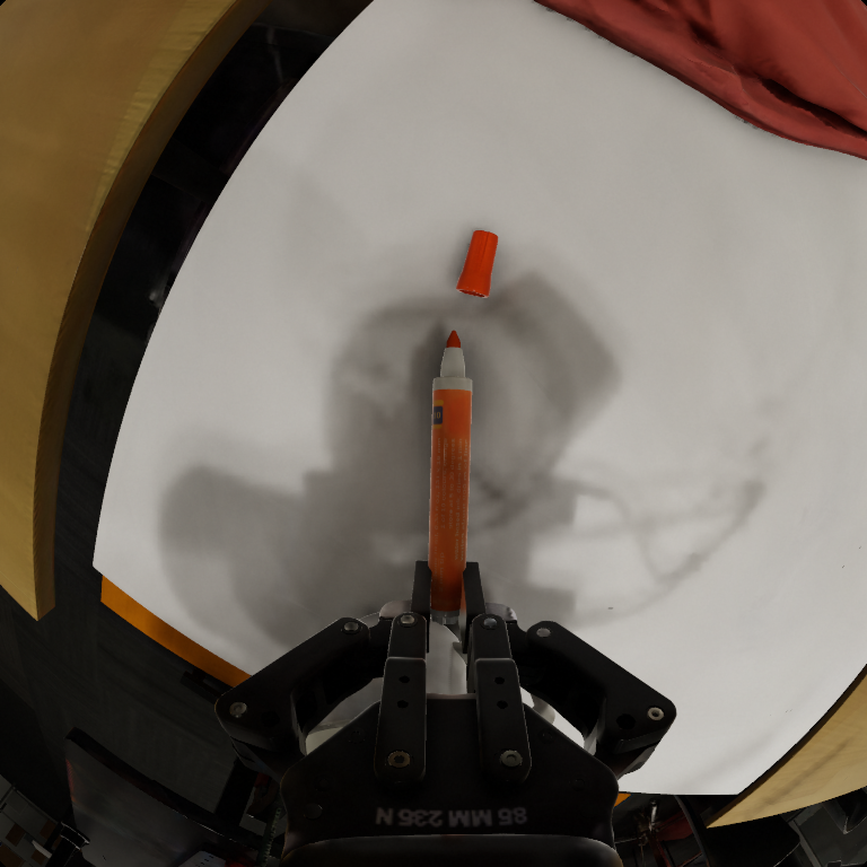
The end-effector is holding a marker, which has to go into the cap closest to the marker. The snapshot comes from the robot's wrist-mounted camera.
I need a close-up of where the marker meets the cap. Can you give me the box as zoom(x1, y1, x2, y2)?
zoom(420, 280, 550, 410)
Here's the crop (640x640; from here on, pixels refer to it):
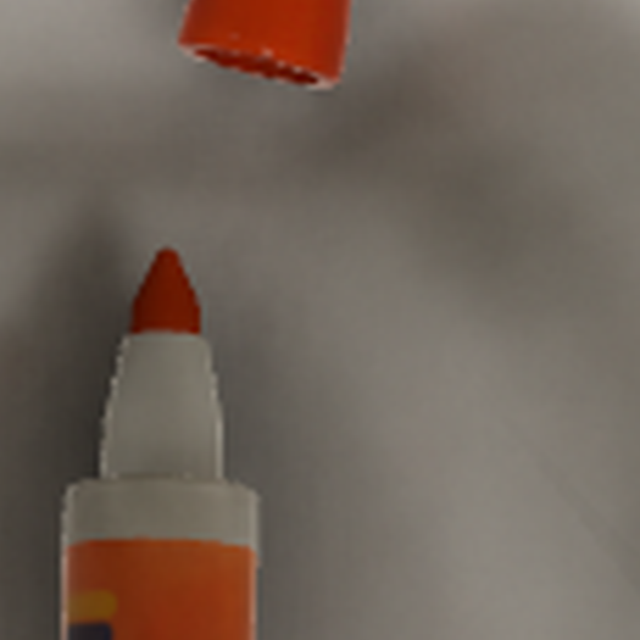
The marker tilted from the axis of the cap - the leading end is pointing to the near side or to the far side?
Far side
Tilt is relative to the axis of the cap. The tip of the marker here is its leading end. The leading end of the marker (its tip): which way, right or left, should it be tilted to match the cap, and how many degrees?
Right, 12°
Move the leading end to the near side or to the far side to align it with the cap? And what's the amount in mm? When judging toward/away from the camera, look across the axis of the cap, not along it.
Unclear from this view: somewhere between 10.0 mm to the near side and 7.0 mm to the far side. I'd look again from closer, or from another side.
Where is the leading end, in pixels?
[167, 246]
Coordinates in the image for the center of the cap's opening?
[257, 66]
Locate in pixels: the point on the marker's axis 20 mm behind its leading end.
[162, 471]
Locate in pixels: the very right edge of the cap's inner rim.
[319, 81]
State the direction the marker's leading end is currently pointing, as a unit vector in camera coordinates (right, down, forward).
[0.03, -1.00, 0.04]
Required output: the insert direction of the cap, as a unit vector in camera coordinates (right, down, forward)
[0.23, -0.95, -0.22]
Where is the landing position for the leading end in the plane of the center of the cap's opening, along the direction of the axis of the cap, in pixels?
[213, 52]
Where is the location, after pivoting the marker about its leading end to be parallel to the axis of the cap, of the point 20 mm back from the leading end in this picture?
[114, 468]
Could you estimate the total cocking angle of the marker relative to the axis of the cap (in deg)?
19
